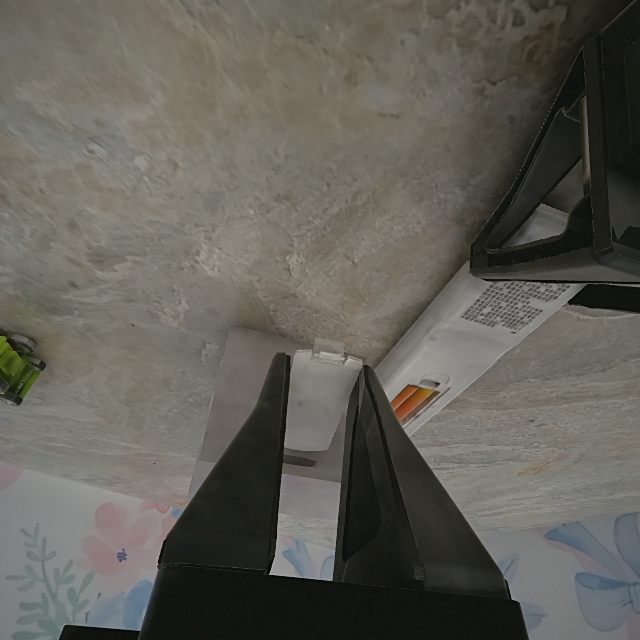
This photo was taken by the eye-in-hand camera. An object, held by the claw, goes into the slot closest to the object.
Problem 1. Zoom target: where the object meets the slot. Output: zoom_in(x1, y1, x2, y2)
zoom_in(230, 320, 400, 490)
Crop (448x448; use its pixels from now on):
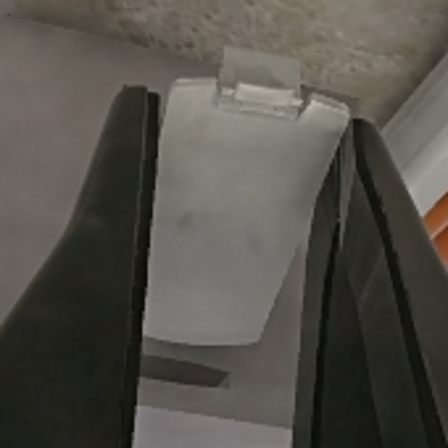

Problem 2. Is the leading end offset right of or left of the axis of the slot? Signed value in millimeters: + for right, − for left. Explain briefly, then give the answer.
Leading end at [184, 337], slot at [160, 368]
Gap along the axis ≈ 11.8 mm
Pushed straight in, it lands at [165, 361]
Its miss has a component of 5.0 px right
Scale that way ≈ 5.42 px/mm
Offset = 5.0 / 5.42 = 0.9 mm
Answer: 0.9

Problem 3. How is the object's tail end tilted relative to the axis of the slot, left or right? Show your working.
Leading end at [184, 337]
50 mm back along its center line: [245, 147]
If it were straight, that would be at [292, 200]
The difference has a component of 43.7 px left
At about 6.88 px/mm, that's 43.7 / 6.88 = 6.4 mm
Its tail end leans asin(6.4 / 50) = 7° that way, so its leading end points right
Answer: Left

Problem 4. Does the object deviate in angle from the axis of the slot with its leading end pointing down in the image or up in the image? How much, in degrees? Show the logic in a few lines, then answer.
Leading end at [184, 337]
50 mm back along its center line: [245, 147]
If it were straight, that would be at [292, 200]
The difference has a component of 48.7 px up in the image
At about 6.31 px/mm, that's 48.7 / 6.31 = 7.7 mm
Its tail end leans asin(7.7 / 50) = 9° that way, so its leading end points down in the image
Answer: 9° down

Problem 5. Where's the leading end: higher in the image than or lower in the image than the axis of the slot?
Higher

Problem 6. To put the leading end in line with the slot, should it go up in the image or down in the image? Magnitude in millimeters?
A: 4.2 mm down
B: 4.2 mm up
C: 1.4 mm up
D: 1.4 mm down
D

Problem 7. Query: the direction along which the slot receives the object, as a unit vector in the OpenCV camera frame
[-0.33, 0.61, 0.72]

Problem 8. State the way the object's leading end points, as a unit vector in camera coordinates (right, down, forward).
[-0.20, 0.74, 0.64]

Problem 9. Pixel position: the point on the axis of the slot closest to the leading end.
[179, 344]
